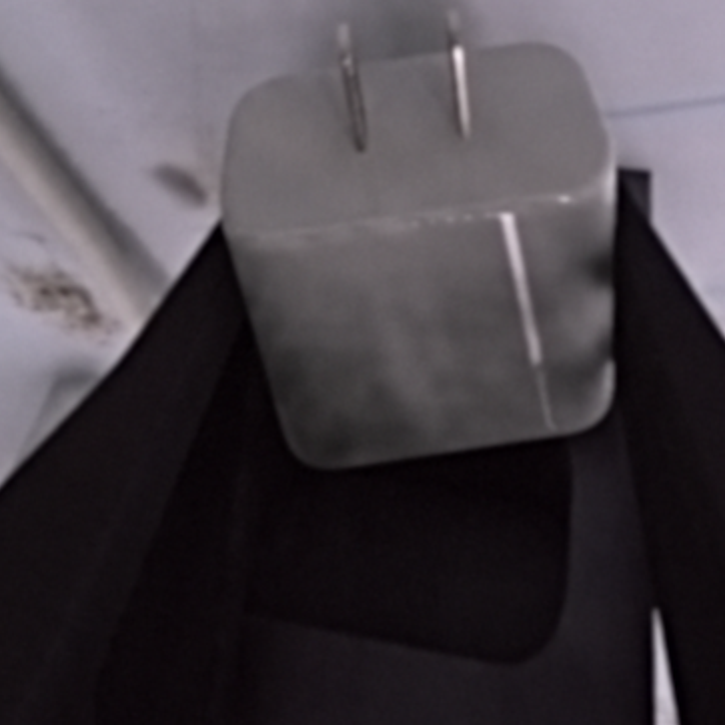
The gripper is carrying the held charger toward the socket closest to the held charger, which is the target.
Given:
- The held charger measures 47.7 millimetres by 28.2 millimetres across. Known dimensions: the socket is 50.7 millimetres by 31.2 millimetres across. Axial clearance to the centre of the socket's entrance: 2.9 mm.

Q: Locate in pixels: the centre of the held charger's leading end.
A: (444, 365)
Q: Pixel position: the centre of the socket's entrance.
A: (383, 499)
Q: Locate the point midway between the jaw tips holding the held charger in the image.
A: (430, 211)
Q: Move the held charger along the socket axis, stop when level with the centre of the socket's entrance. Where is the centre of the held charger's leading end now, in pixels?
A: (445, 375)
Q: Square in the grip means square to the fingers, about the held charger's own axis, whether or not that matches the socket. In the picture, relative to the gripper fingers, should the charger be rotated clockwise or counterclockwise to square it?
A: It should be rotated clockwise.
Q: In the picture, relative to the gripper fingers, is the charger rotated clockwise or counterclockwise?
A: It's rotated counterclockwise.
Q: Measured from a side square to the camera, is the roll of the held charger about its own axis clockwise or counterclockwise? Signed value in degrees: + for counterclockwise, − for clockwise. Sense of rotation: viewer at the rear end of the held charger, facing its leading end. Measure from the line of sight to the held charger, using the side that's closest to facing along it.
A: -0.8
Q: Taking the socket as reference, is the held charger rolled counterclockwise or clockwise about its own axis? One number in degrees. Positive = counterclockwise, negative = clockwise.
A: +16.6
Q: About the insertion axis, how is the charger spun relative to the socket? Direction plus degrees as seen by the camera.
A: CCW 16.6°
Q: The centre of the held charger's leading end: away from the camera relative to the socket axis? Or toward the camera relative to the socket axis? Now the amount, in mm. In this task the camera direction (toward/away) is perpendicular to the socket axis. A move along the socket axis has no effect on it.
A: away, 14.9 mm
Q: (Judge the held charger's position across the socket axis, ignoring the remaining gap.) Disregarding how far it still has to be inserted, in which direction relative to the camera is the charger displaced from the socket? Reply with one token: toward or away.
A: away
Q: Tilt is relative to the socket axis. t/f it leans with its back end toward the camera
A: false
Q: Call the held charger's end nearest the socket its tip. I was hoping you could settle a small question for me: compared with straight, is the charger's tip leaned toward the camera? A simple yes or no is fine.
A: Yes
